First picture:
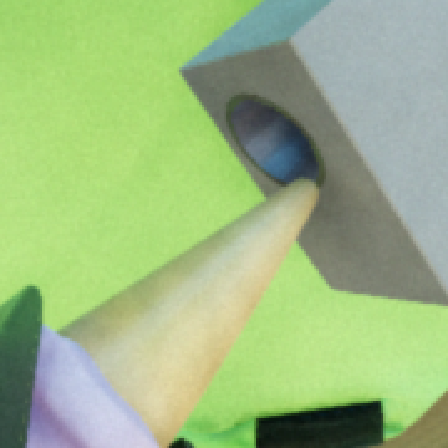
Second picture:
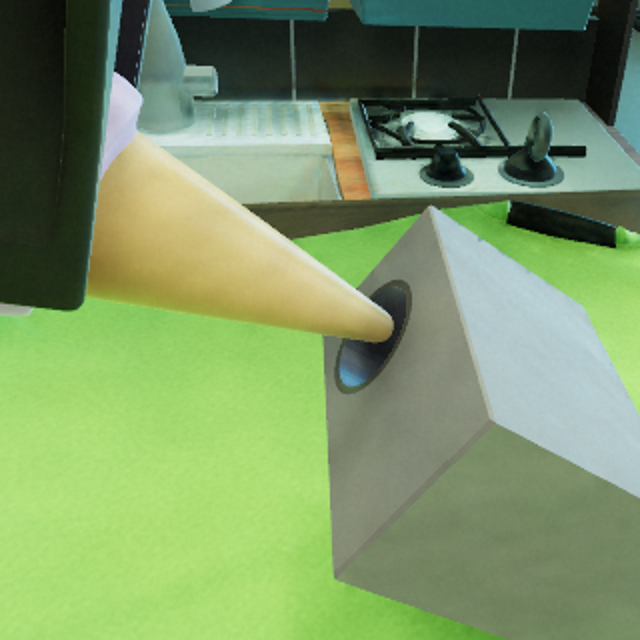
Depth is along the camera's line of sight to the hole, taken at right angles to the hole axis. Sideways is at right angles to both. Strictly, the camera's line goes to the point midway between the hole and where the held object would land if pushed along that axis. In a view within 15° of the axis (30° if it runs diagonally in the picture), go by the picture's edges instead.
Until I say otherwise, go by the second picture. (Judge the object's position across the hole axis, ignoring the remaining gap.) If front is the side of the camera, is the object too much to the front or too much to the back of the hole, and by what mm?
Too much to the front, 11.2 mm.
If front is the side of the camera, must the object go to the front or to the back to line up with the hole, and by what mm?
To the back, 11.2 mm.
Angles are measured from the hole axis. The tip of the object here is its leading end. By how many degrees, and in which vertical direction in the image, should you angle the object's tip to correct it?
5.5° down
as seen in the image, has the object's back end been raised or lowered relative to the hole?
it's been lowered.
